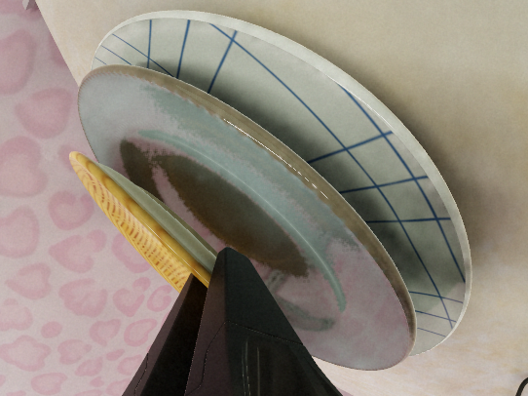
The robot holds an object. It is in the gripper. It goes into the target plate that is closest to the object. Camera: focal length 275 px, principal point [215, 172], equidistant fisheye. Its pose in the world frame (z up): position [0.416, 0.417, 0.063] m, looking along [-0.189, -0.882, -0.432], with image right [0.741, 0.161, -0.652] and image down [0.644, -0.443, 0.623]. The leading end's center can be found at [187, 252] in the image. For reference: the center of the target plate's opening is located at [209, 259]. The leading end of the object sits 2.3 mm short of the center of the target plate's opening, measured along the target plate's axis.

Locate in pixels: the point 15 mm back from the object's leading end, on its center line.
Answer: [170, 269]

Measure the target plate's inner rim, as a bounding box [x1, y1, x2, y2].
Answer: [81, 80, 402, 367]

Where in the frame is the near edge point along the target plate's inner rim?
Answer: [300, 188]

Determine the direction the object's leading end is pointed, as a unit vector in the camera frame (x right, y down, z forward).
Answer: [0.66, -0.62, 0.43]

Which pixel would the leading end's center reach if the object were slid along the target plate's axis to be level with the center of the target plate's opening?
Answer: [189, 249]

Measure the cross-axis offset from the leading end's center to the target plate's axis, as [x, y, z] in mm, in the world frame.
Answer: [13.0, 18.0, 0.0]

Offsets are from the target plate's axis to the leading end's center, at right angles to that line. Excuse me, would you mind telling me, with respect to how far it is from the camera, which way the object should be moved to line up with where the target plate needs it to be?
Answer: Nearer the camera

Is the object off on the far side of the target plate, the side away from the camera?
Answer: Yes

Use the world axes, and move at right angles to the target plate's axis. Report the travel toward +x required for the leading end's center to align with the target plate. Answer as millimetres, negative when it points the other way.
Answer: 13.0

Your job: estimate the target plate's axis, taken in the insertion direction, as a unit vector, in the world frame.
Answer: [0.00, 0.00, -1.00]

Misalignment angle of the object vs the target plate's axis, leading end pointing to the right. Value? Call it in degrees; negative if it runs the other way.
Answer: 0

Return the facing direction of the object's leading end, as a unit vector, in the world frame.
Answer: [0.01, 0.00, -1.00]

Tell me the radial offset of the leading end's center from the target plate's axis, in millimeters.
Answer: 22.2 mm
